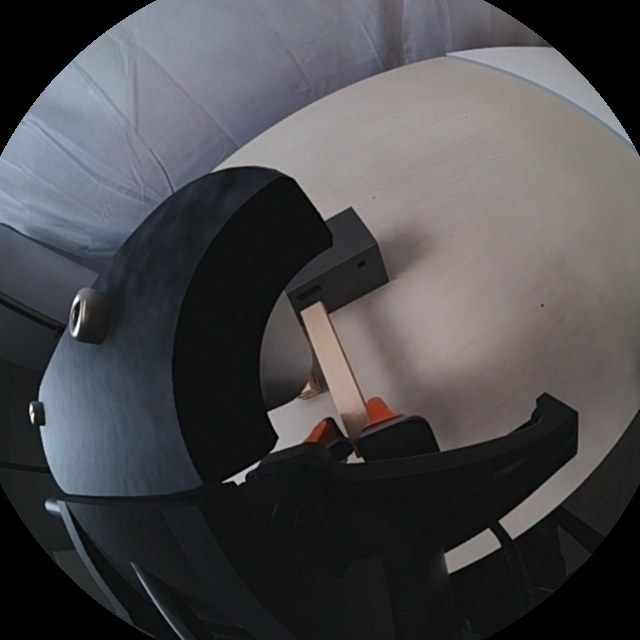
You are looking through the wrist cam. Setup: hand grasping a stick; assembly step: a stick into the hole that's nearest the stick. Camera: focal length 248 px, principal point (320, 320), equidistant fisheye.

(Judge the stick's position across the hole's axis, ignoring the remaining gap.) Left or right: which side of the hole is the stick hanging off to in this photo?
left
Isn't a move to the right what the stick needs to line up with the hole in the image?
Yes
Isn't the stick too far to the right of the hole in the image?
No
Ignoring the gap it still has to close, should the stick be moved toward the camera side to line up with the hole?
Yes
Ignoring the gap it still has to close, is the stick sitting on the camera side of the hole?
No
